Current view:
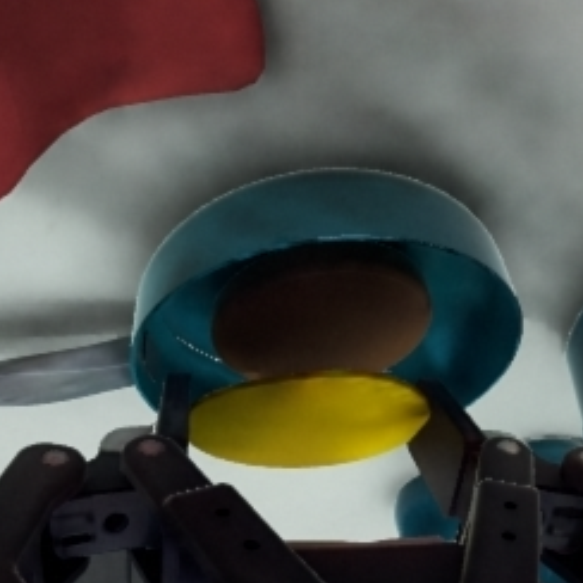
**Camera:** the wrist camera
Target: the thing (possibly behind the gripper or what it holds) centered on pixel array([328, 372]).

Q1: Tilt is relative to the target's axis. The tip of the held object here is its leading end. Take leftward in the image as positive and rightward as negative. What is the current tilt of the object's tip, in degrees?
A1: -2°
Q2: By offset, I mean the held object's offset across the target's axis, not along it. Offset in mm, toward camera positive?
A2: 5 mm
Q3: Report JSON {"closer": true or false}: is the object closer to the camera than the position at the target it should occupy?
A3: {"closer": true}
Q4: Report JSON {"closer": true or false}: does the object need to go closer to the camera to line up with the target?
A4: {"closer": false}
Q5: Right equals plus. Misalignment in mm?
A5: -8 mm
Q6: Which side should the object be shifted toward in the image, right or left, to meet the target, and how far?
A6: Right, 8 mm
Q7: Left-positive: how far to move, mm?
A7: -8 mm
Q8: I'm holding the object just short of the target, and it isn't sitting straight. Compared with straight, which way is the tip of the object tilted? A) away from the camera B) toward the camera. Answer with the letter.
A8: B
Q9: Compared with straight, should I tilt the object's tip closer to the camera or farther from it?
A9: Farther from the camera.
